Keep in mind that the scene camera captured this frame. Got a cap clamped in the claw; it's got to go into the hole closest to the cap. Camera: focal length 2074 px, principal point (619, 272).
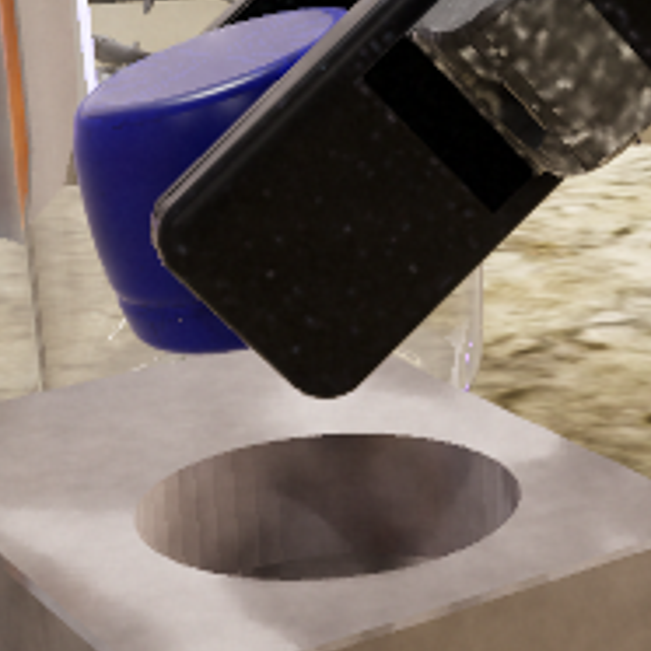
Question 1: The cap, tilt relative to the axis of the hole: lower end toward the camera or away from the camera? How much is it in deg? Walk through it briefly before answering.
If it were straight, the cap would be seen about 74° from end-on
It's seen about 72° from end-on
Its top leans 74 - 72 = 2° toward the camera, so its lower end points away from the camera
=> 2° away
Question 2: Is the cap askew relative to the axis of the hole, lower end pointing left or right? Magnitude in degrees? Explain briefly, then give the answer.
Lower end at (297, 284)
20 mm back along its center line: (220, 83)
If it were straight, that would be at (283, 69)
The difference has a component of 63.4 px left
At about 11.4 px/mm, that's 63.4 / 11.4 = 5.6 mm
Its top leans asin(5.6 / 20) = 16° that way, so its lower end points right
=> 16° right
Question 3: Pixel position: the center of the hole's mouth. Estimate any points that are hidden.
(329, 500)
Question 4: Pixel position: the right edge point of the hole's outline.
(519, 485)
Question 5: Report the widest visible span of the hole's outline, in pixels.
387
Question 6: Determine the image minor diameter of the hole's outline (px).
145
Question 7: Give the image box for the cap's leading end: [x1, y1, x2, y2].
[139, 213, 454, 363]
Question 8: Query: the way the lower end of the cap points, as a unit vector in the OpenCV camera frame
[0.28, 0.89, 0.35]
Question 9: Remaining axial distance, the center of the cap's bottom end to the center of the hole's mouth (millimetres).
21.8 mm
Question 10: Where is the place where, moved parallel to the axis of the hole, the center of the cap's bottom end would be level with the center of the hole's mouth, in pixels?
(311, 504)
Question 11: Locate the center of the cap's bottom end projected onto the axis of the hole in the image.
(315, 281)
